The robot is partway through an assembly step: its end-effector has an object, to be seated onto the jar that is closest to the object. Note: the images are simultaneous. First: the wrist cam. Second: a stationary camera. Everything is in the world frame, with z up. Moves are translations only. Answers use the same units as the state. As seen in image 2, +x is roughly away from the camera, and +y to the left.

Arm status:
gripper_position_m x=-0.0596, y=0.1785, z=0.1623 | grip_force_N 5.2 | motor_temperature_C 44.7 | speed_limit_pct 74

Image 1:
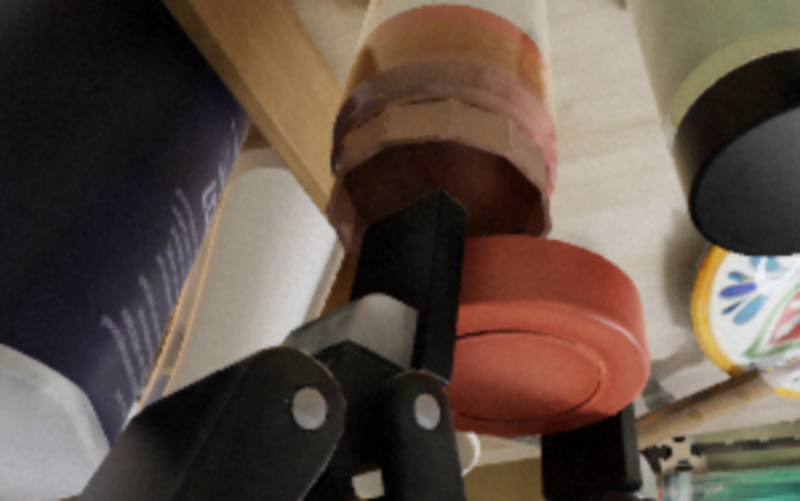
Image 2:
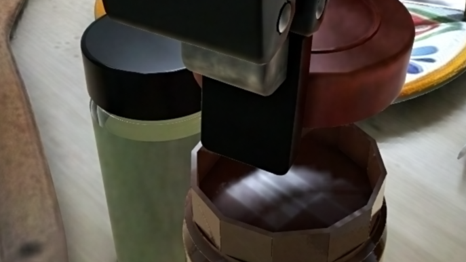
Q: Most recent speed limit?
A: 74%
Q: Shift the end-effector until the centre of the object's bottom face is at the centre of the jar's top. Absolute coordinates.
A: x=-0.0786, y=0.1802, z=0.1442
